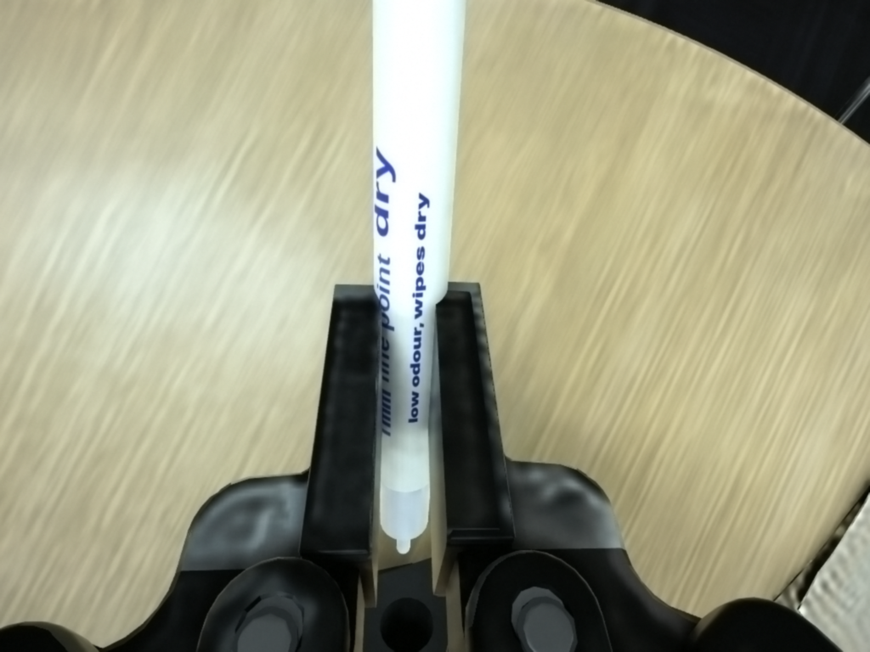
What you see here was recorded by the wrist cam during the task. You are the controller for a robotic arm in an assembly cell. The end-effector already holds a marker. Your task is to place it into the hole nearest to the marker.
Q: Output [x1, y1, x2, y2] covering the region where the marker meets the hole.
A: [290, 402, 540, 652]
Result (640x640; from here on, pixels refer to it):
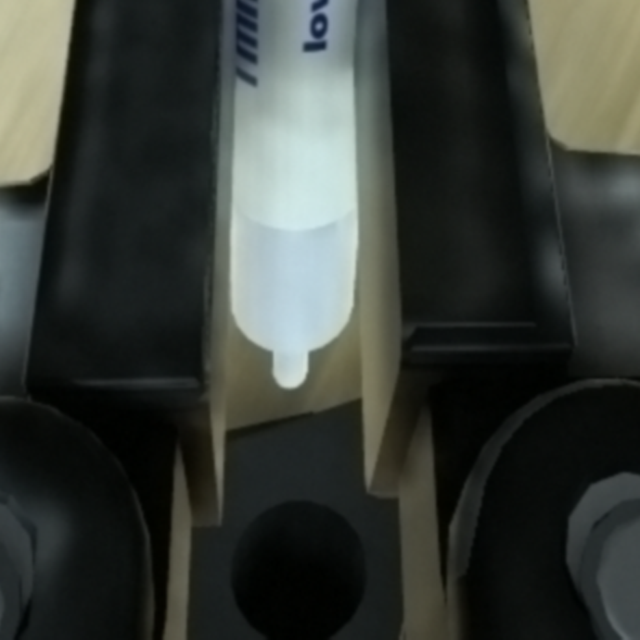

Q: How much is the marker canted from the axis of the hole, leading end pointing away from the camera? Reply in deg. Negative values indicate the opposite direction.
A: -1

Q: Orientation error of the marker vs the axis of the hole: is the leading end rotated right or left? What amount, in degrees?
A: 1 degree right

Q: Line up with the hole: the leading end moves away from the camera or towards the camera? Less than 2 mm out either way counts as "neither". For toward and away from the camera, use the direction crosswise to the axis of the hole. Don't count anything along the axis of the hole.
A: towards

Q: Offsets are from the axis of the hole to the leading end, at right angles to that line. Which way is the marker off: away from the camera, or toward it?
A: away

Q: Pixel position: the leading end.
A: (289, 380)

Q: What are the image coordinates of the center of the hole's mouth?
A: (299, 569)

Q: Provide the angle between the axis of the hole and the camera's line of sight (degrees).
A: 26

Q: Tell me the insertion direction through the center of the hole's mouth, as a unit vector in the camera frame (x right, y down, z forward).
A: [-0.07, 0.84, 0.54]

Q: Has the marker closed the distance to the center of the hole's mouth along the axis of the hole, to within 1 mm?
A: no

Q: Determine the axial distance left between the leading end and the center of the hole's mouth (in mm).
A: 25.5

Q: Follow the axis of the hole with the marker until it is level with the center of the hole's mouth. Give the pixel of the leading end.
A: (281, 540)

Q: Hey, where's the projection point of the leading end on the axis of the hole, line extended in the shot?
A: (309, 409)

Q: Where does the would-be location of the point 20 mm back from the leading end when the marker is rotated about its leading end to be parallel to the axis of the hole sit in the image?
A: (297, 221)
